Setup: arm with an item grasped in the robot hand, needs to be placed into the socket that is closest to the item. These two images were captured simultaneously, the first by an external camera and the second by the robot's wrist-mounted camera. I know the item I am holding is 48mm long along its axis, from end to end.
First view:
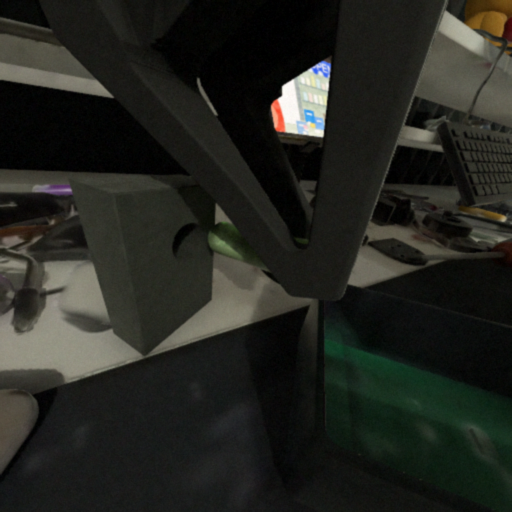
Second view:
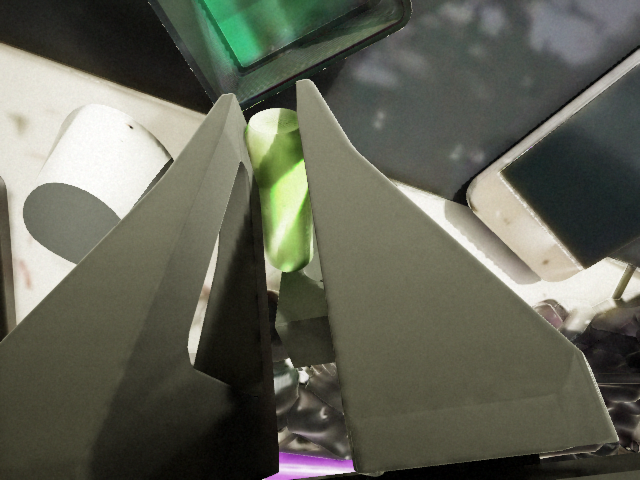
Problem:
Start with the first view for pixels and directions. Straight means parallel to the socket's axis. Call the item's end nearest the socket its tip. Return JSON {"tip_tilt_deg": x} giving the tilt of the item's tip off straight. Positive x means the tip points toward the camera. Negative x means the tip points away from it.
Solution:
{"tip_tilt_deg": -17}

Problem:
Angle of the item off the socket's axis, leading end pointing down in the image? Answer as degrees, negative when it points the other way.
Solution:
2

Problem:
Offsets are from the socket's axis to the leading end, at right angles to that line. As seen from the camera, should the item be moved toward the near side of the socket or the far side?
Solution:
near

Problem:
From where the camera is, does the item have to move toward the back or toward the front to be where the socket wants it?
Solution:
front

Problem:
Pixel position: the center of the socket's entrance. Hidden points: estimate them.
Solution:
(189, 242)

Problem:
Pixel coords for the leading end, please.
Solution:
(218, 236)

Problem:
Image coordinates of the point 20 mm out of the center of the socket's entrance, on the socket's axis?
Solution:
(231, 259)

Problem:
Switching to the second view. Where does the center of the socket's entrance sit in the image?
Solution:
(330, 264)

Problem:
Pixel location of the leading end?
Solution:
(289, 260)

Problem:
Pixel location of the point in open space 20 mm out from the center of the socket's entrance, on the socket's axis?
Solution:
(313, 211)

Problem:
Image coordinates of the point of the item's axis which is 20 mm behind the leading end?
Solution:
(285, 212)

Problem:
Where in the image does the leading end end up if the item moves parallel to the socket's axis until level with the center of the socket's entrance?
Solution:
(294, 272)

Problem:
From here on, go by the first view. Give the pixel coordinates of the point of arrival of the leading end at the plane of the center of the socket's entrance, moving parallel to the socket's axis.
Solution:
(208, 232)
